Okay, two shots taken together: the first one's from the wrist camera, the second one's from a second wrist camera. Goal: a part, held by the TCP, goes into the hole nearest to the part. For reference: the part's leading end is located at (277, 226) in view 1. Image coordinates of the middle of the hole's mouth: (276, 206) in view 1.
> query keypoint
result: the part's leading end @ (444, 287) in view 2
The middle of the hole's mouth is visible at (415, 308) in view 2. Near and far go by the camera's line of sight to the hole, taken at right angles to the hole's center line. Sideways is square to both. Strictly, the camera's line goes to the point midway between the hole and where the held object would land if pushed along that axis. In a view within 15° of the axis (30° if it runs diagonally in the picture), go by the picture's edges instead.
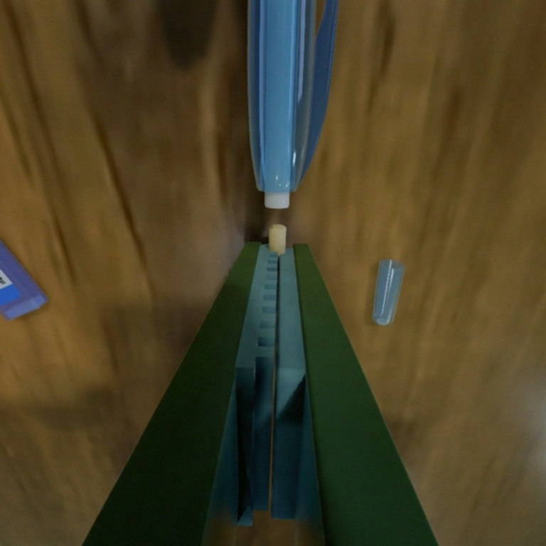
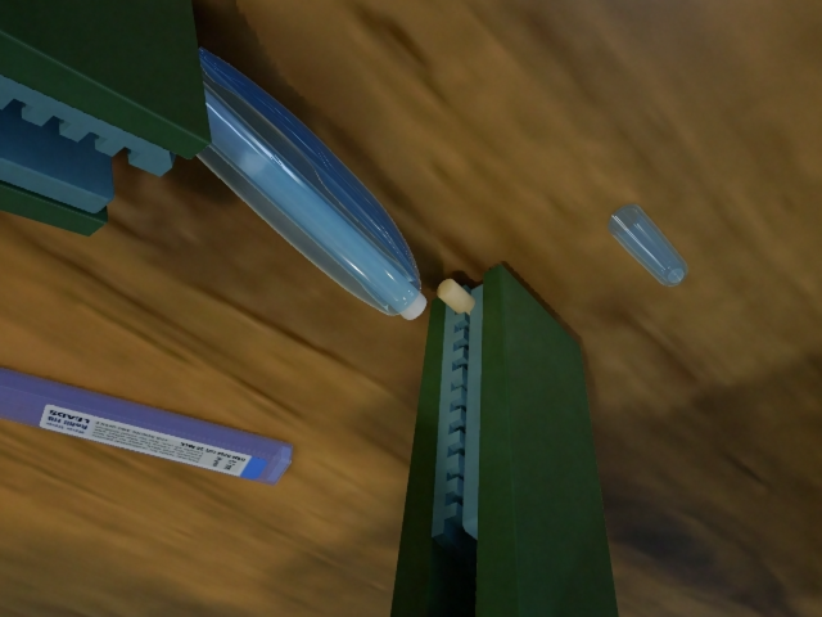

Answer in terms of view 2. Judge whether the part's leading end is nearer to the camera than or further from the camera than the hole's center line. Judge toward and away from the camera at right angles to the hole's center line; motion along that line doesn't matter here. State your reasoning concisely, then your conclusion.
View 2: leading end at (444, 287), hole at (415, 308)
View 1: leading end at (277, 226), hole at (276, 206)
Let g be the gap along the axis, d the offset away from view 2's camera, and s the offset downward in view 2
s ≈ -5.3 mm
In view 2 it looks 1.1 mm out along the axis: 0.87 g - 0.5 d - 0.01 s = 1.1
In view 1 it looks 0.3 mm across the axis (right is positive): -0.53 d - 0.85 s = 0.3
Solving: g = 5.8 mm, d = 7.9 mm
Answer: Further
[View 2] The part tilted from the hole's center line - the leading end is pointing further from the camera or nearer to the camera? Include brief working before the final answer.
Leading end at (444, 287)
10 mm back along its center line: (482, 319)
If it were straight, that would be at (482, 323)
The difference has a component of 3.0 px further from the camera
At about 3.4 px/mm, that's 3.0 / 3.4 = 0.9 mm
Its back end leans asin(0.9 / 10) = 5° that way, so its leading end points nearer to the camera
Answer: Nearer
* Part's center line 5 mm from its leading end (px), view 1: (276, 248)
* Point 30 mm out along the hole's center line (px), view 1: (273, 352)
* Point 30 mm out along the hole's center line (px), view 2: (533, 416)
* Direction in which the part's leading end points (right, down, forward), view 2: [-0.64, -0.52, -0.57]
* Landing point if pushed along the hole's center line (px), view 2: (421, 265)
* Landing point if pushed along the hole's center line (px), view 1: (278, 198)
